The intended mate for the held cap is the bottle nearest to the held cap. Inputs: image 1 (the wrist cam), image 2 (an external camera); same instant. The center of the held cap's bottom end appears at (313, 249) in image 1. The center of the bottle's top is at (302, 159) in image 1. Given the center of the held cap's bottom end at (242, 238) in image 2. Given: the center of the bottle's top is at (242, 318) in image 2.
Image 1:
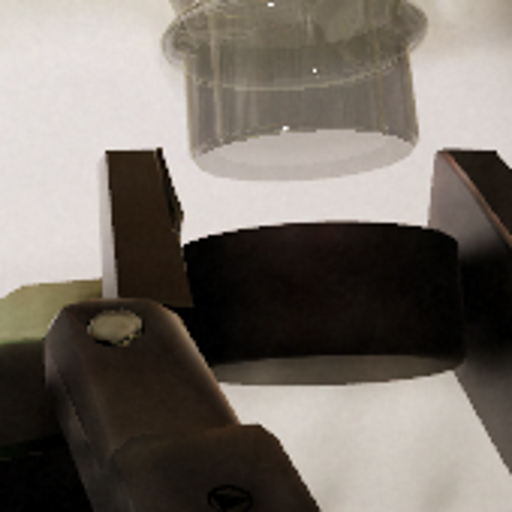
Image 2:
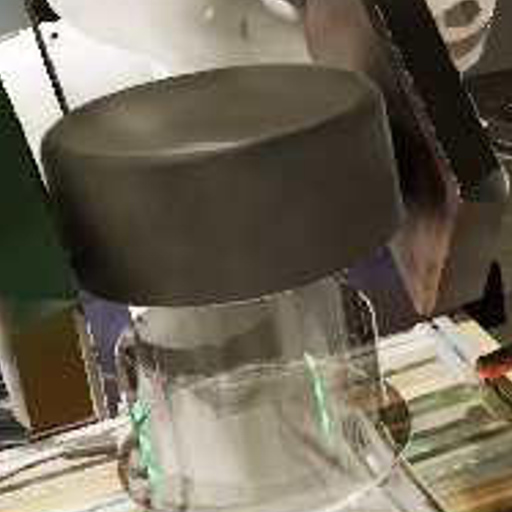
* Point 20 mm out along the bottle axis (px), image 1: (317, 349)
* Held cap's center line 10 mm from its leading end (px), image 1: (320, 345)
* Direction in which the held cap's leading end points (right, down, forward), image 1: [-0.01, -0.93, 0.36]
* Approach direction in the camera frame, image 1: [-0.02, -0.94, 0.35]
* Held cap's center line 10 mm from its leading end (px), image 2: (219, 135)
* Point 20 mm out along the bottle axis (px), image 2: (200, 121)
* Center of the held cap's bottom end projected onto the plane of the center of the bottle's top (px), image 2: (260, 327)
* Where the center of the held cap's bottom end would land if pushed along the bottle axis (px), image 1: (306, 165)

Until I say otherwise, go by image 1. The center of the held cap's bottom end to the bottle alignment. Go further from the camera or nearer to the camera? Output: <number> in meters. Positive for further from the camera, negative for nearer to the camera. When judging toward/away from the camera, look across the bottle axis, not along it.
-0.0031

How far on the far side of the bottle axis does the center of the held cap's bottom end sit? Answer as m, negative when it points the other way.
0.0031
